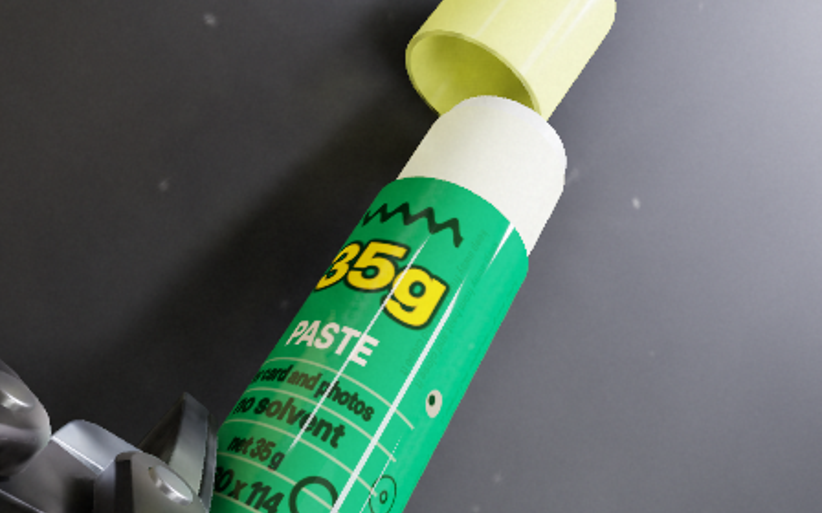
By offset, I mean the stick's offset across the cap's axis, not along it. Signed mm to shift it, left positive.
11.4 mm
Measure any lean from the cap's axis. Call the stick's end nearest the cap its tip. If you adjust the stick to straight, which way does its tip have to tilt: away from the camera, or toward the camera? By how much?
Toward the camera, 12 degrees
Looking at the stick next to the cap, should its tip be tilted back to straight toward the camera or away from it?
Its tip should be tilted back toward the camera.
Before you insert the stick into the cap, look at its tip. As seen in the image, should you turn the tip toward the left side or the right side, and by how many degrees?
The right side, 3 degrees
